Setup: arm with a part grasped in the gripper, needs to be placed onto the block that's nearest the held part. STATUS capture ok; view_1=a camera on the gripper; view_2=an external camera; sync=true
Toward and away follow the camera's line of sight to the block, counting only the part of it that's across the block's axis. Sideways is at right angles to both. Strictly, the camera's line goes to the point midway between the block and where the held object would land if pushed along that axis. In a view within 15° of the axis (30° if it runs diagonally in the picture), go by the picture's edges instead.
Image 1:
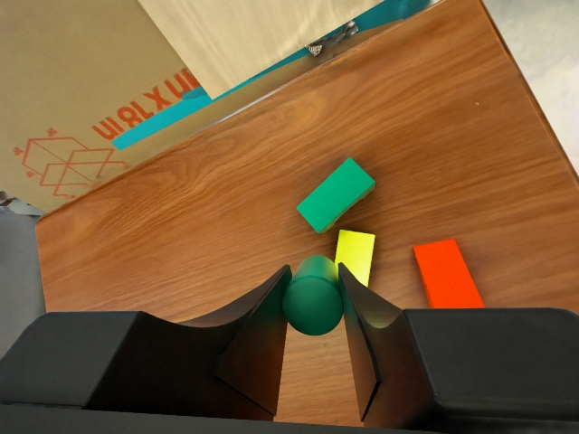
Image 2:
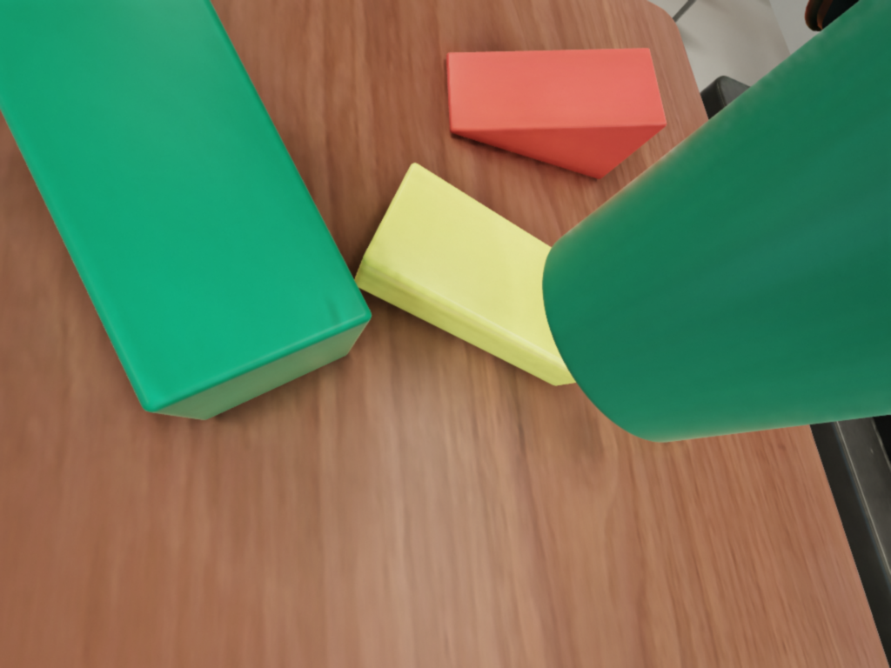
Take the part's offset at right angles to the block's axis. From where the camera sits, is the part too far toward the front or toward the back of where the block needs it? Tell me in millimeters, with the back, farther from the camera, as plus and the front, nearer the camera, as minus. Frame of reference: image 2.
-13.3 mm
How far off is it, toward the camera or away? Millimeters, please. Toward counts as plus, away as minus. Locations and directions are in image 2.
+13.3 mm
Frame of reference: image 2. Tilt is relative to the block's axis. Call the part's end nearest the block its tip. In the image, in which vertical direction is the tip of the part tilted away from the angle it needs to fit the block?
Down
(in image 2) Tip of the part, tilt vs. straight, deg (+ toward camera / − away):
10.5°
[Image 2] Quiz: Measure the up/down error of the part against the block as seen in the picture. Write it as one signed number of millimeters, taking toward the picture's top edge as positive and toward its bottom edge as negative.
-17.6 mm
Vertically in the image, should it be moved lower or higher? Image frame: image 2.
Higher
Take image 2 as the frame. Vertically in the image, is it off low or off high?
Low
